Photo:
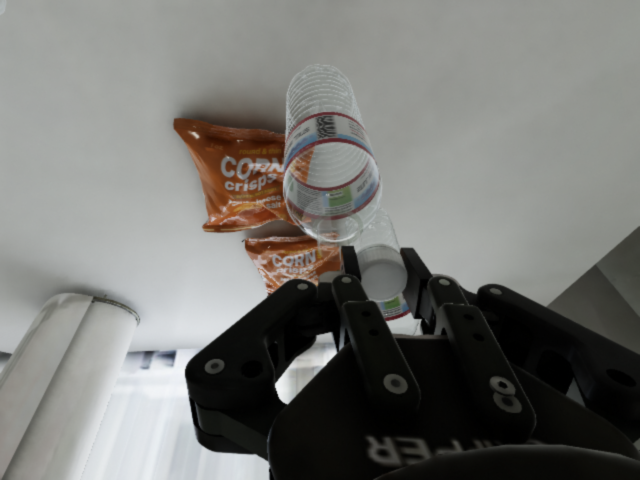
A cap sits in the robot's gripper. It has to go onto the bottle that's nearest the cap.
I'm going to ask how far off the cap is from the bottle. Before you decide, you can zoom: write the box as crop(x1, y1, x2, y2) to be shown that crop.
crop(290, 150, 490, 350)
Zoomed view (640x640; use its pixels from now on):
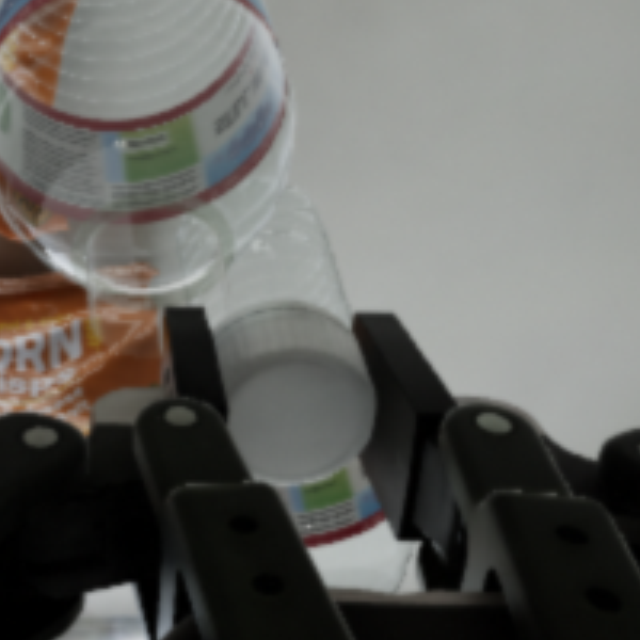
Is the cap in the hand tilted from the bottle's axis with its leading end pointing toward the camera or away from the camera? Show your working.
If it were straight, the cap would be seen about 54° from end-on
It's seen about 36° from end-on
Its back end leans 54 - 36 = 18° toward the camera, so its leading end points away from the camera
So: away
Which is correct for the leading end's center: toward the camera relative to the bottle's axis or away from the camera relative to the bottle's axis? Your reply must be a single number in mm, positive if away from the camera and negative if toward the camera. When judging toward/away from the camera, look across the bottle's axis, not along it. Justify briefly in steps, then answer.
Leading end at x=278, y=370, bottle at x=153, y=257
Gap along the axis ≈ 21.6 mm
Pushed straight on, it lands at x=256, y=278
Its miss has a component of 39.1 px away from the camera
Scale that way ≈ 3.66 px/mm
Offset = 39.1 / 3.66 = 10.7 mm
So: 10.7
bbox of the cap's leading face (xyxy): [196, 300, 361, 435]
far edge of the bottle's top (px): x=165, y=309
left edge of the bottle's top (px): x=72, y=272
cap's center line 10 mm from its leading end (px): x=286, y=405
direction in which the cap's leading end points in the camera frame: [0.02, -0.50, 0.87]
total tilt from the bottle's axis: 19°
